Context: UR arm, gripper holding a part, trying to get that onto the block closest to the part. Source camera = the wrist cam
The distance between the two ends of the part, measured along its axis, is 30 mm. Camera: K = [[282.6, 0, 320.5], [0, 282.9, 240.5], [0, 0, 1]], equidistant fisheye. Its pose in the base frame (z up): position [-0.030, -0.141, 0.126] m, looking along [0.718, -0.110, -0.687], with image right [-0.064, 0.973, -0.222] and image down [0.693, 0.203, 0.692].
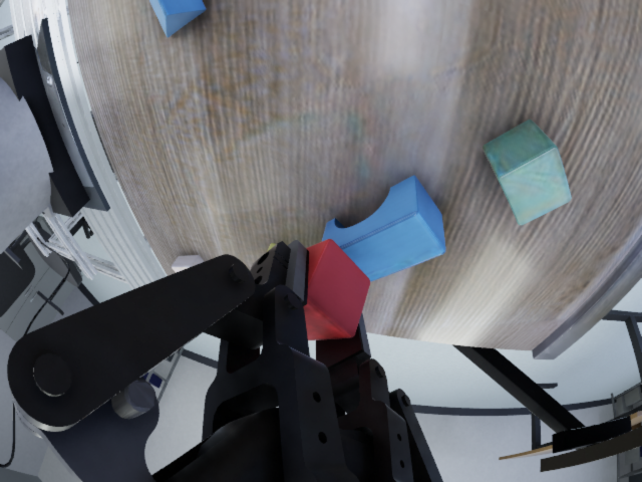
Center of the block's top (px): (378, 257)
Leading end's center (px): (328, 267)
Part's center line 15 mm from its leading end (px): (316, 293)
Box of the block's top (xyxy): [315, 211, 447, 290]
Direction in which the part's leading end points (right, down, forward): [0.34, -0.68, 0.65]
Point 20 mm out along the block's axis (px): (374, 290)
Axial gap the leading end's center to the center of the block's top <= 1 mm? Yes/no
No
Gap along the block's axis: 14.2 mm
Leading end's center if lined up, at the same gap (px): (376, 280)
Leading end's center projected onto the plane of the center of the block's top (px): (334, 245)
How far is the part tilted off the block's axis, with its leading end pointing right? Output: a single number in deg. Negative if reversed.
7
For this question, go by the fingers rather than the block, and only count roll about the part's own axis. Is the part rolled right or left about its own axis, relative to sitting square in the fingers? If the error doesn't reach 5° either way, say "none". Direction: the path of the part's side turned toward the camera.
none
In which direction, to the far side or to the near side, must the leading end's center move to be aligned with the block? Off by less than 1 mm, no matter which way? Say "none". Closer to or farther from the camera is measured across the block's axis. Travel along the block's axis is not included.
Far side
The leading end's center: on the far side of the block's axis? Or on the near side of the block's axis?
Near side
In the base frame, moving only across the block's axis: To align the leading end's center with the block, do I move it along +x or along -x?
+x
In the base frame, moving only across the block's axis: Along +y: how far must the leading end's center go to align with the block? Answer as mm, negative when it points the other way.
22.6
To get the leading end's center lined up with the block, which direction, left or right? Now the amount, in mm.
Right, 22.6 mm
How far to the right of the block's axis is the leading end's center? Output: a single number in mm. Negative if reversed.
-22.6
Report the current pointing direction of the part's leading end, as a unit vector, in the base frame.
[-0.03, 0.12, -0.99]
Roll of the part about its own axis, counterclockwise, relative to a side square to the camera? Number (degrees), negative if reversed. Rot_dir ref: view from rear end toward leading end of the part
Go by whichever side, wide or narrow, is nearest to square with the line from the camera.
-33
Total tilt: 7°
